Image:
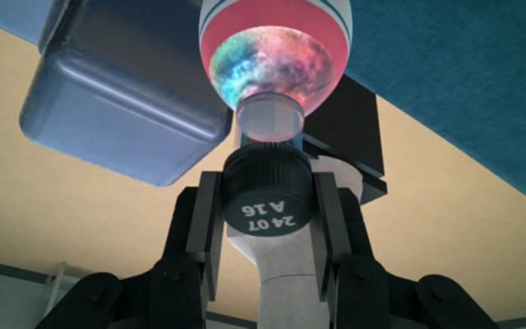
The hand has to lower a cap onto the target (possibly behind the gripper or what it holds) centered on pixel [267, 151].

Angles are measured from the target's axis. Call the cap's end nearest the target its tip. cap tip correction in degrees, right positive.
3
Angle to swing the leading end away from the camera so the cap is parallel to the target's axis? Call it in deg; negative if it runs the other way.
-6
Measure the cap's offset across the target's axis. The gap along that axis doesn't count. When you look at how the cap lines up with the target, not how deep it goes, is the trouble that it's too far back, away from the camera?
No
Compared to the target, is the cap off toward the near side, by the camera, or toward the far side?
Toward the near side, 3 mm.
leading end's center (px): (267, 171)
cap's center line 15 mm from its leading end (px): (267, 206)
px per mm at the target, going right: 2.7
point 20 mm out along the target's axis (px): (264, 199)
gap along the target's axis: 11 mm
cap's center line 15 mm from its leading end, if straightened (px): (264, 209)
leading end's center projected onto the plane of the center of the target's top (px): (268, 146)
